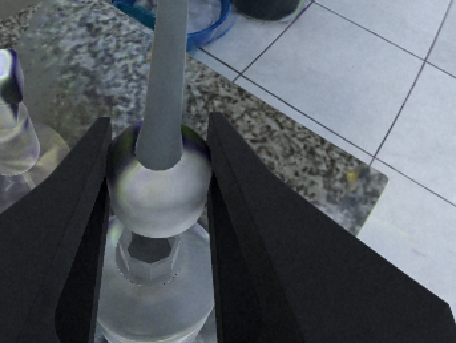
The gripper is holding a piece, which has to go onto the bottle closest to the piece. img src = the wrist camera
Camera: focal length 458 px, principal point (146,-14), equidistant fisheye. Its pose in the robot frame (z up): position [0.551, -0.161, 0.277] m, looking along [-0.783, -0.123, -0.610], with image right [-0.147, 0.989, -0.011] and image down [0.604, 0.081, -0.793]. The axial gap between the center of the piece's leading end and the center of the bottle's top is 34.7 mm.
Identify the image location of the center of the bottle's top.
(149,239)

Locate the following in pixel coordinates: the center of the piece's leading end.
(158,194)

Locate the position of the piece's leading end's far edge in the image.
(157,154)

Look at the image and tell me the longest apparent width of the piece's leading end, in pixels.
96 px

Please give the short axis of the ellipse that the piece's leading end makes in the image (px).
83 px

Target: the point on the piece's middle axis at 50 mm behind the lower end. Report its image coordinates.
(160,72)

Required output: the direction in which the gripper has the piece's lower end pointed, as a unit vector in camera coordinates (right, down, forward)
[0.01, 0.78, 0.62]

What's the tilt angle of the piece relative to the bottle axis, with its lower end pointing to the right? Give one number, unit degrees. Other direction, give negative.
0

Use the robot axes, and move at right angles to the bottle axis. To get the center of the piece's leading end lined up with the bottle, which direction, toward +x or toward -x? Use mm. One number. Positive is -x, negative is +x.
-0.1

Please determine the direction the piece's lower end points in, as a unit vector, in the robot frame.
[-0.02, 0.00, -1.00]

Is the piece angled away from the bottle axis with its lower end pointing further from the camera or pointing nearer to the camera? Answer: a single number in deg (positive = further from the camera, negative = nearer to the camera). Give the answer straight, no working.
+1

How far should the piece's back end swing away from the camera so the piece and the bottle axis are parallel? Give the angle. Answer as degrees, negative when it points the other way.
+1

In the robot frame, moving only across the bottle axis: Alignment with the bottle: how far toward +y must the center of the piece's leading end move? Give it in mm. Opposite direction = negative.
-2.5
